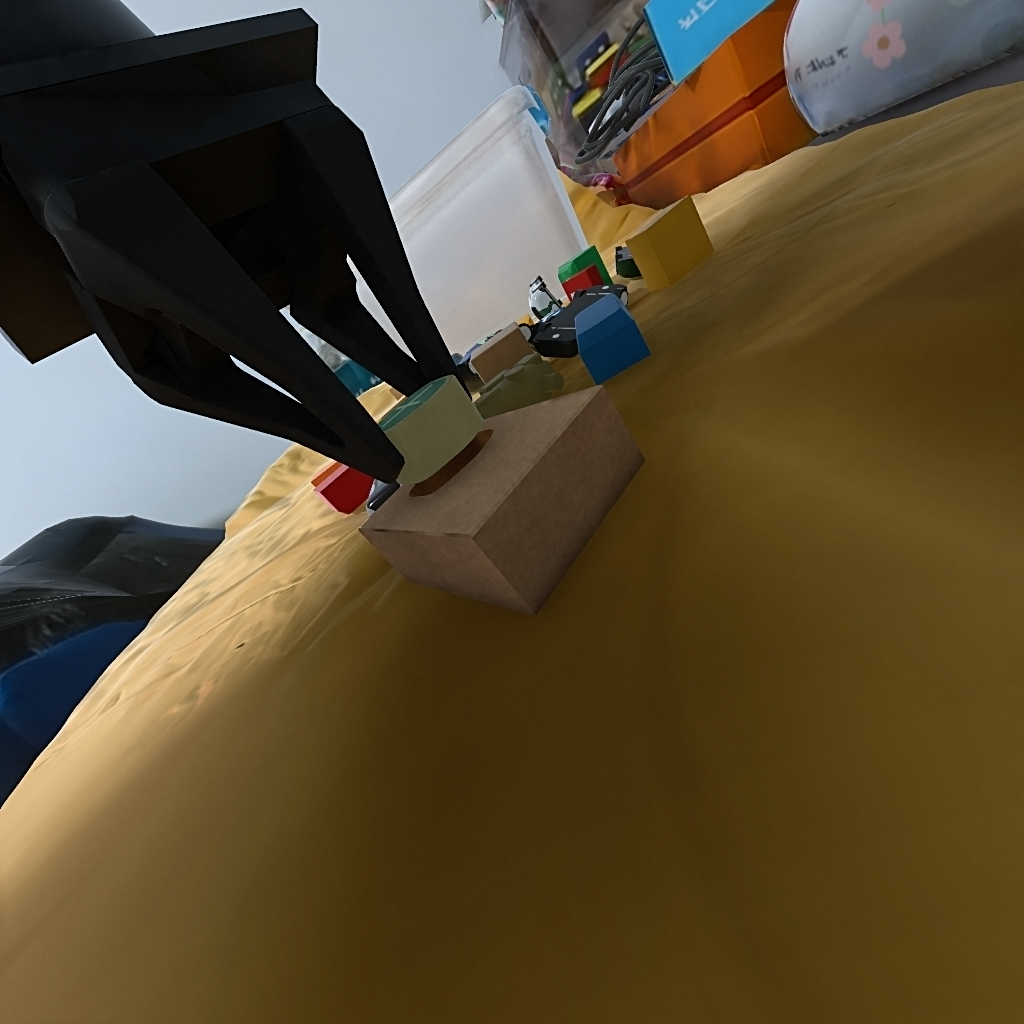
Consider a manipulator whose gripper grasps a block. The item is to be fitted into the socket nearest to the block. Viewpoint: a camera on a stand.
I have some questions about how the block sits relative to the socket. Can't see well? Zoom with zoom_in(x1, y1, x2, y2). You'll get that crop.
zoom_in(380, 410, 530, 560)
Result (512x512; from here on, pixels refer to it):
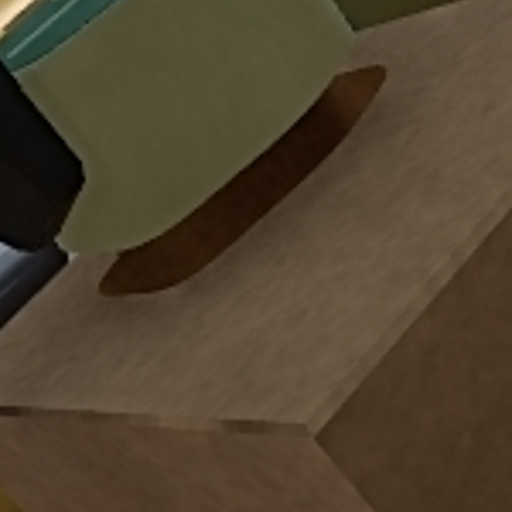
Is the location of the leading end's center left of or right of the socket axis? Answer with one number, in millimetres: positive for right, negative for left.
-0.2
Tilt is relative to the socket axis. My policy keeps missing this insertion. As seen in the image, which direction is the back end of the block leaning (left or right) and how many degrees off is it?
Right, 2 degrees
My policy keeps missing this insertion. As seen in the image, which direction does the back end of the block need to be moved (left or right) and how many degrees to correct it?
Left, 2 degrees
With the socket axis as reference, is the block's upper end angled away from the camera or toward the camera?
Toward
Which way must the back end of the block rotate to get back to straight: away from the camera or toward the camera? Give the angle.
Away from the camera, 3°
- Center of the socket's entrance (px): (244, 177)
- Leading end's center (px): (210, 138)
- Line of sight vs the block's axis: 74°
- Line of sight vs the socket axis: 75°
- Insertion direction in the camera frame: [0.55, 0.73, 0.41]
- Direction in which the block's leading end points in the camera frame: [0.51, 0.73, 0.45]
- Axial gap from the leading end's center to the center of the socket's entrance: 4.8 mm
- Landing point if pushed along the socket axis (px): (244, 181)
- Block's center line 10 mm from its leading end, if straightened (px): (137, 46)
